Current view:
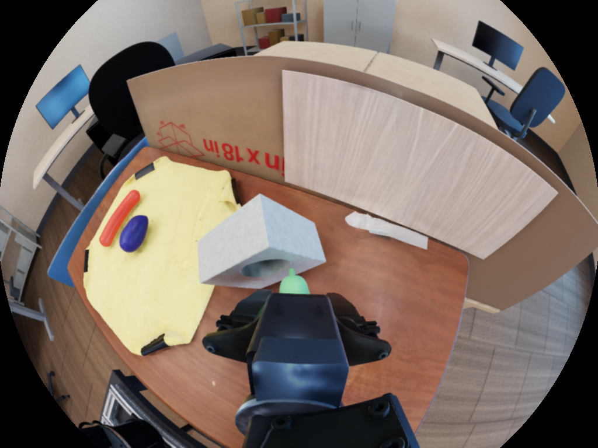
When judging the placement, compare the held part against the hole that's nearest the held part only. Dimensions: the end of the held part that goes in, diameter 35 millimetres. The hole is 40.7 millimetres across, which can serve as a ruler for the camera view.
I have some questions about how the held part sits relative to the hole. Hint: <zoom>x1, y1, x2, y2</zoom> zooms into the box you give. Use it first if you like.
<zoom>210, 170, 360, 320</zoom>
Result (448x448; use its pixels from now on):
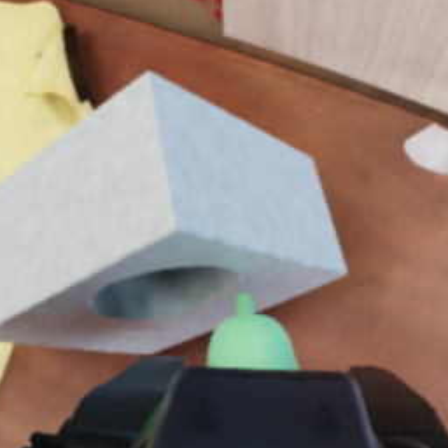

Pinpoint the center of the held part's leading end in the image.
(243, 294)

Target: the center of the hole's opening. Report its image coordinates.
(166, 295)

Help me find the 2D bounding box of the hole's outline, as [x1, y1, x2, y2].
[90, 266, 242, 319]

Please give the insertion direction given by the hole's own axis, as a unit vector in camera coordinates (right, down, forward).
[-0.23, -0.85, 0.46]

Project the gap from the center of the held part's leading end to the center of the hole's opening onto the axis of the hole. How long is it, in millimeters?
4 mm

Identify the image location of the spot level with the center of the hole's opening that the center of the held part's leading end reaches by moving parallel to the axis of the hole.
(240, 281)

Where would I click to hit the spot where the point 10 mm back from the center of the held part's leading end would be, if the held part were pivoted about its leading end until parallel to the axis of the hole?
(252, 330)

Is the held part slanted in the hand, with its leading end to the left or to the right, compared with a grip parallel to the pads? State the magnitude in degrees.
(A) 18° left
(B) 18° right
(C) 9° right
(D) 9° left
D

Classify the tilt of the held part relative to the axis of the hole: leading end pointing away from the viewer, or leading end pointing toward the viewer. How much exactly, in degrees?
1° away

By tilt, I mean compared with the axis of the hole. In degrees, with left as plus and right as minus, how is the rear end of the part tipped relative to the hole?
+7°
